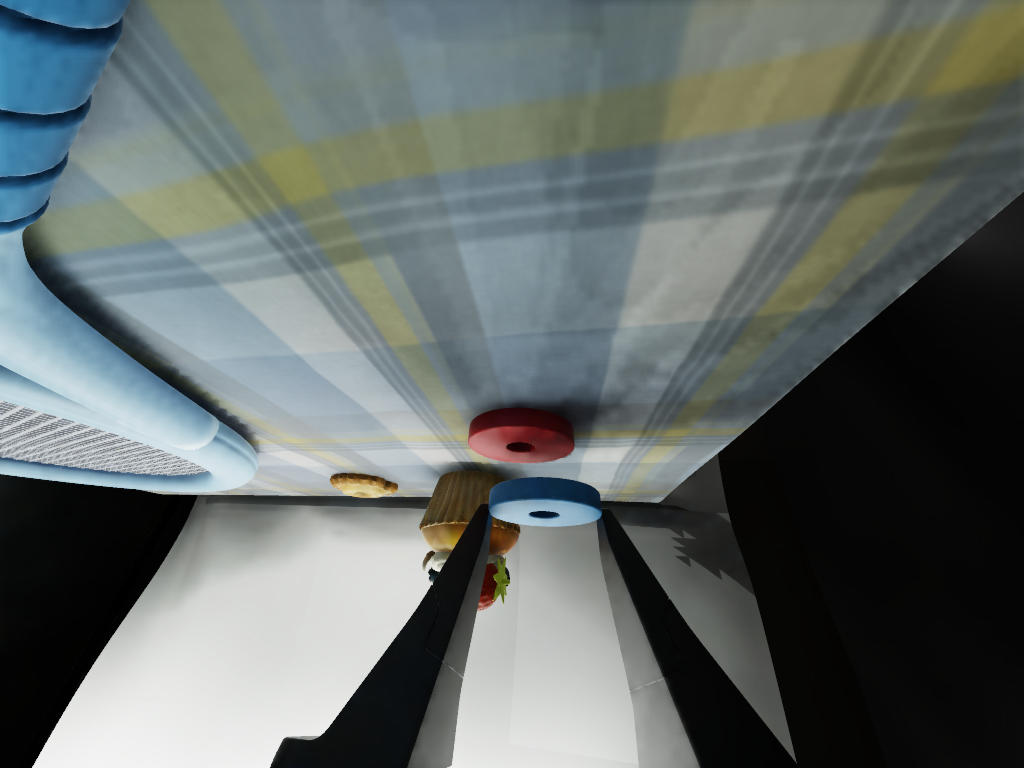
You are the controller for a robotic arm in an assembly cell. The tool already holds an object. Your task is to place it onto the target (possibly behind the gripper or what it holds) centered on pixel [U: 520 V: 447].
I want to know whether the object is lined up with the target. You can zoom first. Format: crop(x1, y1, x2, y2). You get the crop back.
crop(380, 370, 640, 630)
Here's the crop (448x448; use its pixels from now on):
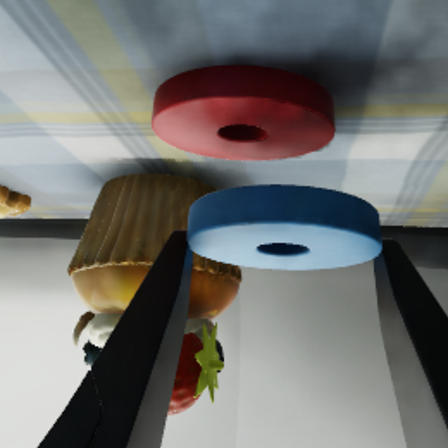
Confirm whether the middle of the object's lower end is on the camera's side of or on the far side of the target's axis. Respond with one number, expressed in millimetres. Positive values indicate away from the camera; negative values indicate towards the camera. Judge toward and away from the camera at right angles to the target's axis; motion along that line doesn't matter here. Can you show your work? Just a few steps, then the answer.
Leading end at (282, 214), target at (242, 134)
Gap along the axis ≈ 16.7 mm
Pushed straight on, it lands at (282, 145)
Its miss has a component of 10.3 px away from the camera
Scale that way ≈ 1.34 px/mm
Offset = 10.3 / 1.34 = 7.7 mm
=> 7.7
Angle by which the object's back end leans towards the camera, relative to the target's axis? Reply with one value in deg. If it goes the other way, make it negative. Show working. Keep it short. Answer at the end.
If it were straight, the object would be seen about 78° from end-on
It's seen about 74° from end-on
Its back end leans 78 - 74 = 4° towards the camera, so its leading end points away from the camera
=> 4
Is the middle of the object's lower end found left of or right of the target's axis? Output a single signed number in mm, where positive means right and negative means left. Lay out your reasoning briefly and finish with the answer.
Leading end at (282, 214), target at (242, 134)
Gap along the axis ≈ 16.7 mm
Pushed straight on, it lands at (282, 145)
Its miss has a component of 40.1 px right
Scale that way ≈ 4.08 px/mm
Offset = 40.1 / 4.08 = 9.8 mm
=> 9.8
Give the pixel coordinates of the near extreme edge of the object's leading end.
(286, 183)
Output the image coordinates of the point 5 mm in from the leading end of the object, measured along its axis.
(282, 236)
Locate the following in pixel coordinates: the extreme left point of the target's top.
(151, 131)
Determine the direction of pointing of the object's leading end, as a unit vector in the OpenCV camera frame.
[0.05, -0.82, 0.57]
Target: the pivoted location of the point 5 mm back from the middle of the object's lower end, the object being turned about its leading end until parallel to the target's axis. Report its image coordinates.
(282, 237)
